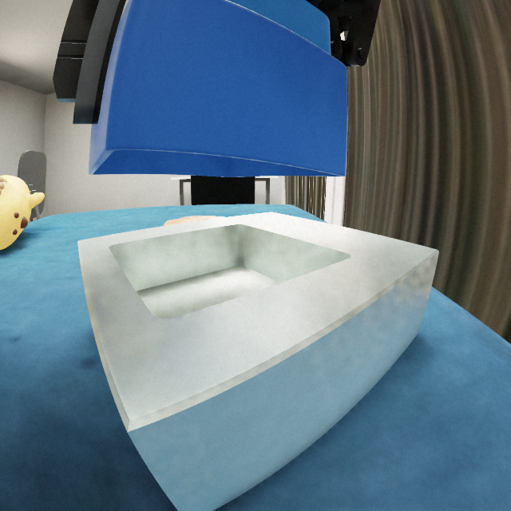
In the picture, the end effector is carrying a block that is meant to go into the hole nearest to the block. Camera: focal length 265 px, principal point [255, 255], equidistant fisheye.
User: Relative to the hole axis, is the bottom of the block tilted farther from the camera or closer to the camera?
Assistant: closer
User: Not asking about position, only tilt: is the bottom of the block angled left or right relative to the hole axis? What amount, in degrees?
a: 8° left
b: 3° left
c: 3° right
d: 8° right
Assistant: b
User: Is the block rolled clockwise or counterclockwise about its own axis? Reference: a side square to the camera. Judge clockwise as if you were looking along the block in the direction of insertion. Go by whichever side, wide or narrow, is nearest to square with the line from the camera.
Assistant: counterclockwise
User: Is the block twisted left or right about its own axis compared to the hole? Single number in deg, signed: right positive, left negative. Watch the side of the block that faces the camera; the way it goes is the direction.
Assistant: 0
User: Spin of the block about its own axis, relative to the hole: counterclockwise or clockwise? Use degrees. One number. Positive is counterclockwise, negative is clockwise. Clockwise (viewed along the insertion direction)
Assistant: 0
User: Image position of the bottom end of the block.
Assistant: [199, 169]
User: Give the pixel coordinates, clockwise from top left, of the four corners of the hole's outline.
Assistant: [107, 245], [240, 223], [355, 255], [158, 322]
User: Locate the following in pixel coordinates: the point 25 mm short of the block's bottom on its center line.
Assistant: [204, 94]
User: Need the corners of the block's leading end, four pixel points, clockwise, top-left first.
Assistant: [107, 148], [349, 177], [230, 177], [88, 175]
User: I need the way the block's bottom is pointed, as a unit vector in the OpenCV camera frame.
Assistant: [-0.05, 0.97, 0.23]
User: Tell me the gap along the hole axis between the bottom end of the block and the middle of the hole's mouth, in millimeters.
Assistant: 27.6
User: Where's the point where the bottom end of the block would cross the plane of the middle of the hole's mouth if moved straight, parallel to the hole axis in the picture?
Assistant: [202, 253]
